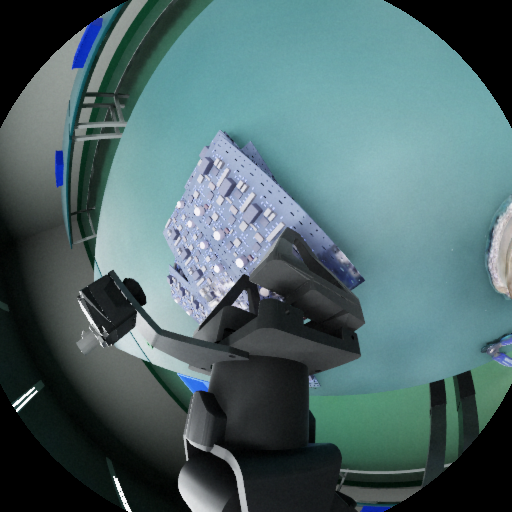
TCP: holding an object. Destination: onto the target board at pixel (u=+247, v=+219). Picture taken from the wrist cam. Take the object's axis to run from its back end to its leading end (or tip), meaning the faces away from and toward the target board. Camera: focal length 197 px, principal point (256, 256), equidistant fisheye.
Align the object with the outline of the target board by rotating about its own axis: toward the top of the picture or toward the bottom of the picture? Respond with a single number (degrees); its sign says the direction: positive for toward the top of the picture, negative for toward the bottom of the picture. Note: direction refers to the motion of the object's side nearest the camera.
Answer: -2
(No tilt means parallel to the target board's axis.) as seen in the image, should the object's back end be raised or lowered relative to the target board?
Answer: it should be lowered.
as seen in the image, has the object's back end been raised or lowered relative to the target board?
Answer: it's been raised.
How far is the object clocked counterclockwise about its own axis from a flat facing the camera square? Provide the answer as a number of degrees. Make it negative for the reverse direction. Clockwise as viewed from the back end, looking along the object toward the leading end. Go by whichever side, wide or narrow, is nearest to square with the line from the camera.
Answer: 25
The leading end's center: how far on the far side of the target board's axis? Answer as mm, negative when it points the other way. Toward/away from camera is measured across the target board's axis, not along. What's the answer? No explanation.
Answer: -14
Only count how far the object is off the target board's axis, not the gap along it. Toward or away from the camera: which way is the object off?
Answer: Toward the camera
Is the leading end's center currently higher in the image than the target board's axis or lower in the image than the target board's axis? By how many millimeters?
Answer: 17 mm lower
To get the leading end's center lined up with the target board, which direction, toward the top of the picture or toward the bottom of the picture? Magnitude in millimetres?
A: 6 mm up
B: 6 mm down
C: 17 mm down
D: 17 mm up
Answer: D
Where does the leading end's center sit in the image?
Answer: (254, 235)
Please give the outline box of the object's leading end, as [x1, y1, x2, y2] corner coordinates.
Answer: [184, 135, 365, 330]
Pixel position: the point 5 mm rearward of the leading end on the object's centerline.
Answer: (251, 236)
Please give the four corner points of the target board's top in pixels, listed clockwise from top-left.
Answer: (218, 130), (346, 259), (276, 308), (183, 197)
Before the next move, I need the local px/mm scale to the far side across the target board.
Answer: 0.8
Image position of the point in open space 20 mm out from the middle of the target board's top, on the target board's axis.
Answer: (236, 223)
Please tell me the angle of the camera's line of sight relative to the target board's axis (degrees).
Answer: 36
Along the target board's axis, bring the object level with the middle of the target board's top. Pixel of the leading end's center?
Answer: (263, 230)
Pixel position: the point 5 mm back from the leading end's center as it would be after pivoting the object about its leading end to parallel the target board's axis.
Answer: (251, 236)
